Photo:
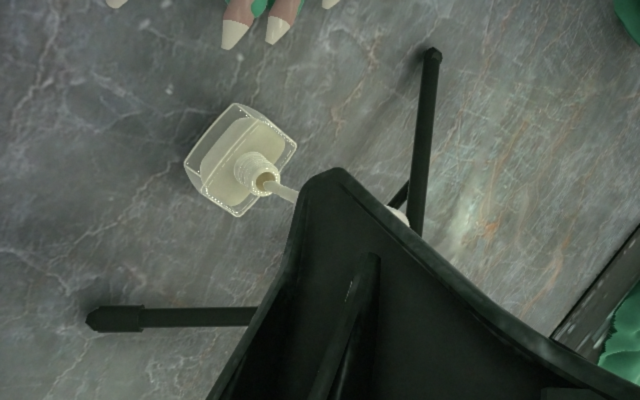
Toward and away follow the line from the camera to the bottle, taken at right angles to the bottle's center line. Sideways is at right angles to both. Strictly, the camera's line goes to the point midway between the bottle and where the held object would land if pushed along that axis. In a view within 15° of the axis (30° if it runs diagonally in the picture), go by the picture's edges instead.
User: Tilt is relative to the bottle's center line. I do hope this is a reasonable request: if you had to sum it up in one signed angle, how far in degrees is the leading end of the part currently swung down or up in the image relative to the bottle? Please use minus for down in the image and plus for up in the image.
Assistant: -8°
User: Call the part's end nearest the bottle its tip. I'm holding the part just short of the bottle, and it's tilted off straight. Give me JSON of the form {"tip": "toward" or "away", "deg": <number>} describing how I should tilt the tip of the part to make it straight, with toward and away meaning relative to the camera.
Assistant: {"tip": "away", "deg": 3}
